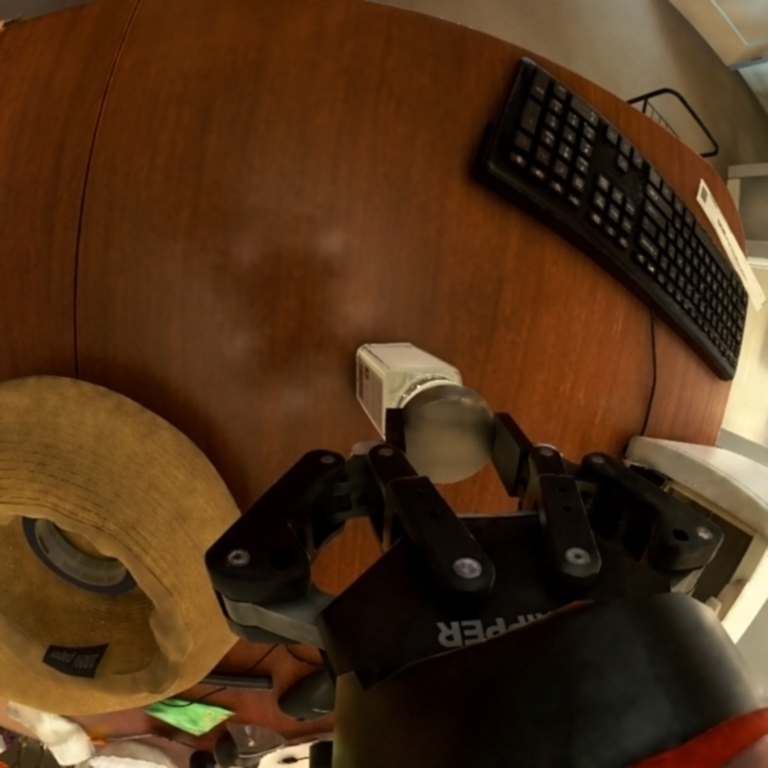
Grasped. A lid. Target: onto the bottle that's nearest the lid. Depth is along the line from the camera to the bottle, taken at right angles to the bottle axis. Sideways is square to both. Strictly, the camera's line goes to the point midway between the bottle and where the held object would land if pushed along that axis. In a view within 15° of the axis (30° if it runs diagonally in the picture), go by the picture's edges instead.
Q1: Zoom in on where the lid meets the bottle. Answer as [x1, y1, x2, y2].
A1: [370, 360, 530, 520]
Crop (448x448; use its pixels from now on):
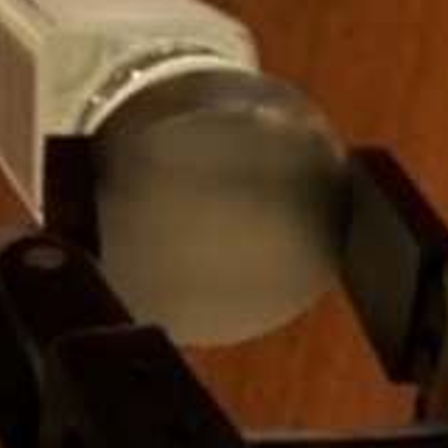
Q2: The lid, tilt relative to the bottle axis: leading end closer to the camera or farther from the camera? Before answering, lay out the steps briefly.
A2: Leading end at (207, 196)
10 mm back along its center line: (217, 226)
If it were straight, that would be at (232, 219)
The difference has a component of 5.3 px closer to the camera
At about 5.44 px/mm, that's 5.3 / 5.44 = 1.0 mm
Its rear end leans asin(1.0 / 10) = 6° that way, so its leading end points farther from the camera
So: farther
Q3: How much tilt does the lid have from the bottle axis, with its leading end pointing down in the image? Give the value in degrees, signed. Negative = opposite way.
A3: -14
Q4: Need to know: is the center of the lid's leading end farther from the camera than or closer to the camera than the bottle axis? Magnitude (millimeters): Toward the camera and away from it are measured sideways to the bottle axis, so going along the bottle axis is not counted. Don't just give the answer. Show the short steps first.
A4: Leading end at (207, 196), bottle at (201, 178)
Gap along the axis ≈ 6.8 mm
Pushed straight on, it lands at (191, 181)
Its miss has a component of 4.7 px closer to the camera
Scale that way ≈ 5.15 px/mm
Offset = 4.7 / 5.15 = 0.9 mm
So: closer, 0.9 mm
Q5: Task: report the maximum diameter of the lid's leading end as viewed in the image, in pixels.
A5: 278 px
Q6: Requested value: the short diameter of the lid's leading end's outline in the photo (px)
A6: 241 px
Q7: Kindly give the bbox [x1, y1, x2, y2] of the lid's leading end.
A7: [67, 66, 342, 311]
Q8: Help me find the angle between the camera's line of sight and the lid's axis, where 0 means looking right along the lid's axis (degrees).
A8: 29 deg
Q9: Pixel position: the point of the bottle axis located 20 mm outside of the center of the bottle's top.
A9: (251, 224)
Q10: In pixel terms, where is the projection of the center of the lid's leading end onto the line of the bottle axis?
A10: (217, 192)
